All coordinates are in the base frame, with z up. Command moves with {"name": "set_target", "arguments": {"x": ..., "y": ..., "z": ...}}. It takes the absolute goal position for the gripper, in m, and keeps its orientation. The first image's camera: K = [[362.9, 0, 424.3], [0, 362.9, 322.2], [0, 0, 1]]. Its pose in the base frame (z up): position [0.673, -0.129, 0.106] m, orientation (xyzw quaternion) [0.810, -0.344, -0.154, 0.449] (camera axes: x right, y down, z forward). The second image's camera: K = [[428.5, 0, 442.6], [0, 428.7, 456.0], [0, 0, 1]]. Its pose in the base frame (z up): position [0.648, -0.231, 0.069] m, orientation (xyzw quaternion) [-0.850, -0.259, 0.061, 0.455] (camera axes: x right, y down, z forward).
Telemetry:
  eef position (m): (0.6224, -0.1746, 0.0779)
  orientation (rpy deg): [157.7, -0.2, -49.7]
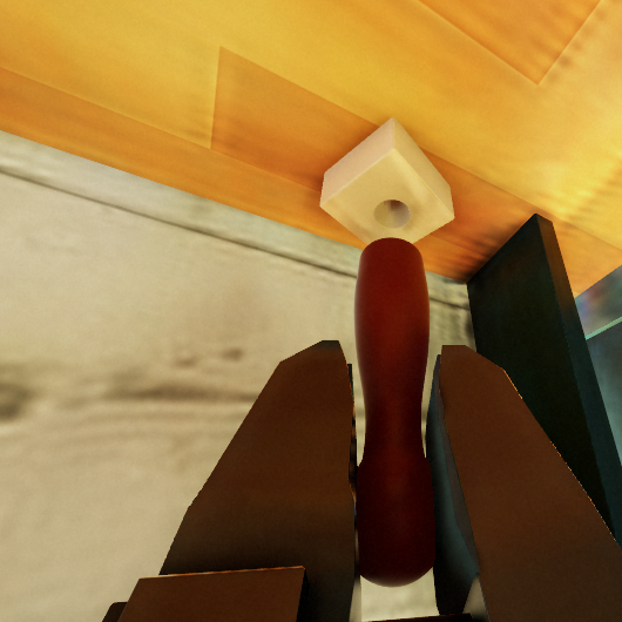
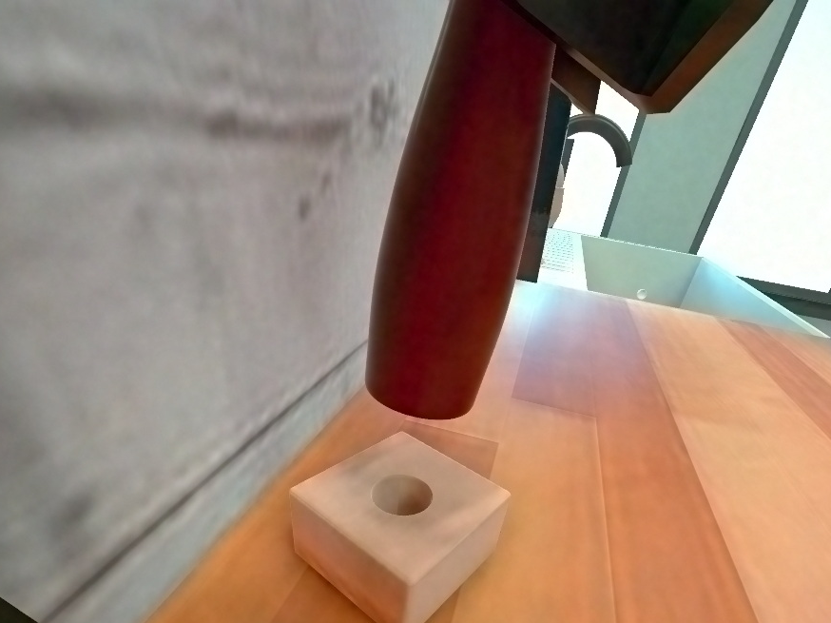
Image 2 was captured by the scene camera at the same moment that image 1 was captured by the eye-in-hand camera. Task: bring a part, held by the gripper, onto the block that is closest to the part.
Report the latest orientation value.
[157.7, -0.2, -49.7]

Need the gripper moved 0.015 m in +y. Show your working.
Now at (0.6224, -0.1746, 0.0779)
Move by (0.0000, 0.0150, 0.0000)
x: 0.6224 + 0.0000 = 0.6224
y: -0.1746 + 0.0150 = -0.1596
z: 0.0779 + 0.0000 = 0.0779
Answer: {"name": "set_target", "arguments": {"x": 0.6224, "y": -0.1596, "z": 0.0779}}

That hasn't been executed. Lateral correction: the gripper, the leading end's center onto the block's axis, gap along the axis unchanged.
{"name": "set_target", "arguments": {"x": 0.6217, "y": -0.1746, "z": 0.0779}}
